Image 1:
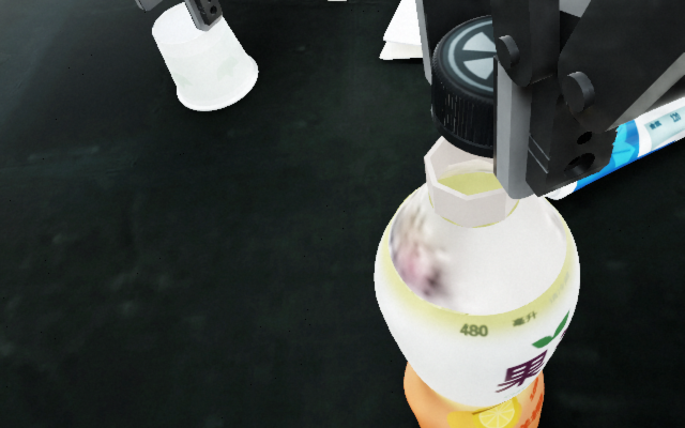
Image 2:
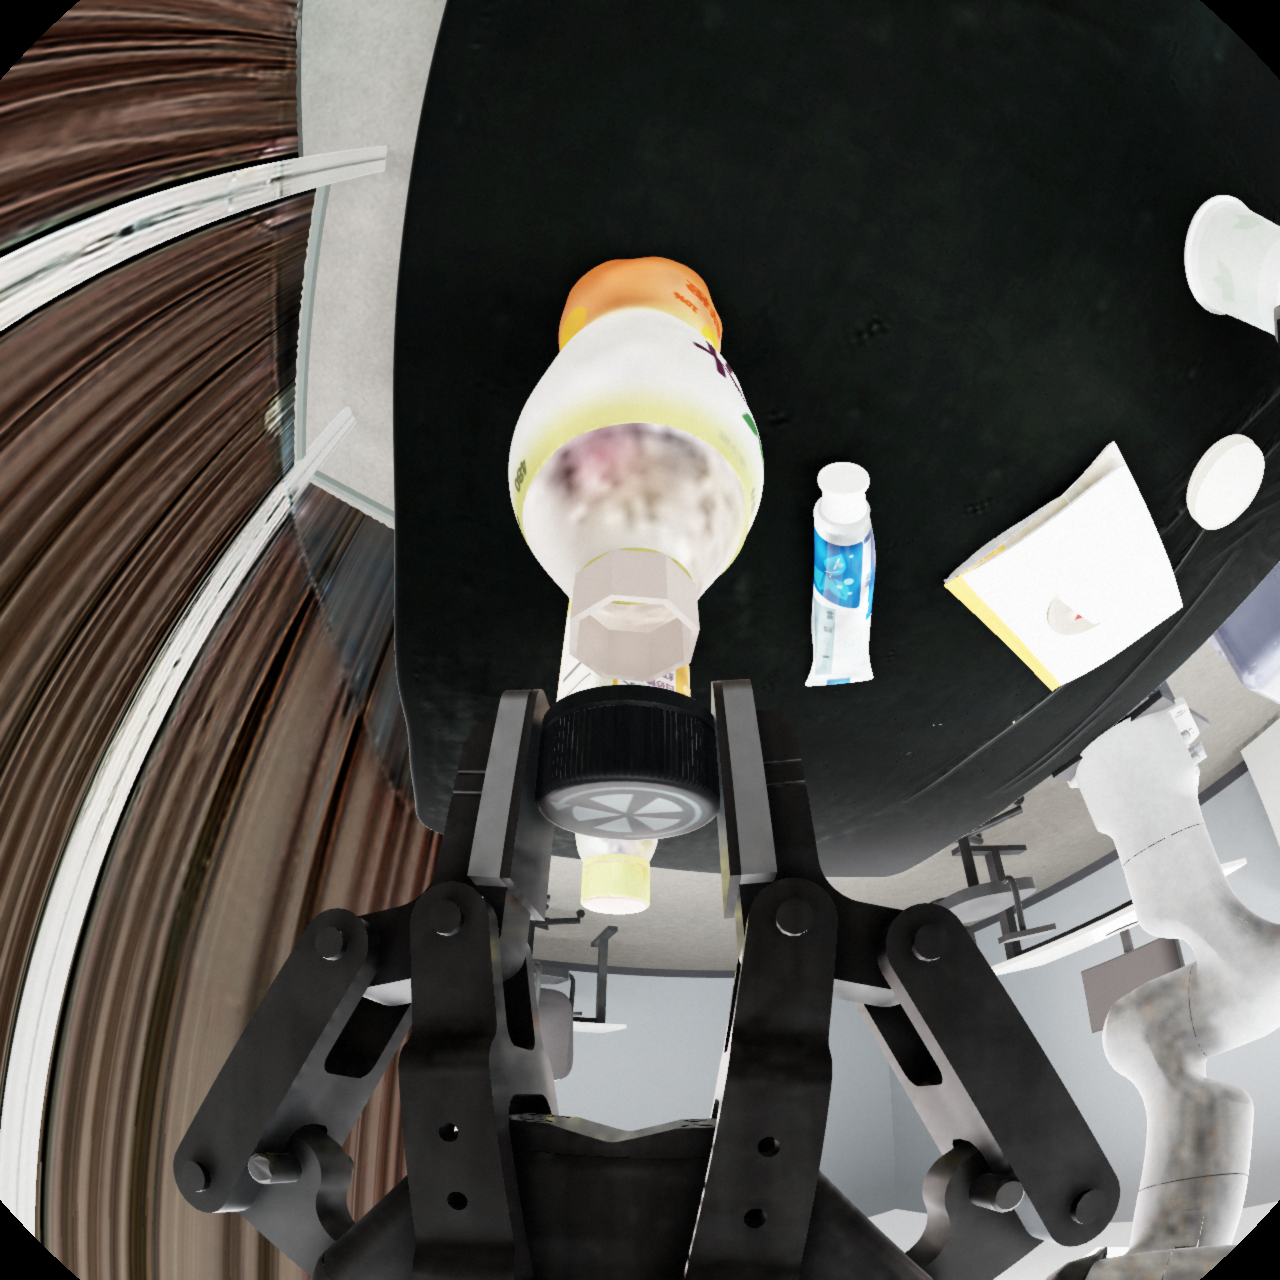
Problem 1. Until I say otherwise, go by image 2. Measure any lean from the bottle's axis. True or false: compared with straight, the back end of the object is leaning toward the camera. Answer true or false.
false

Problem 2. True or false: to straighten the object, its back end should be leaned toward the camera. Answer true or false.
true

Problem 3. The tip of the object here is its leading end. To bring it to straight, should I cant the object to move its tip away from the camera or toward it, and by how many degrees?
Tip away from the camera, 4°

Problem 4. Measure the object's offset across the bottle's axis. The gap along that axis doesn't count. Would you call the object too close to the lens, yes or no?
No

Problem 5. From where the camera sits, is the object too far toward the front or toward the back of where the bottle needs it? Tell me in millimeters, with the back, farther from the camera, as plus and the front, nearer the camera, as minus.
+6 mm
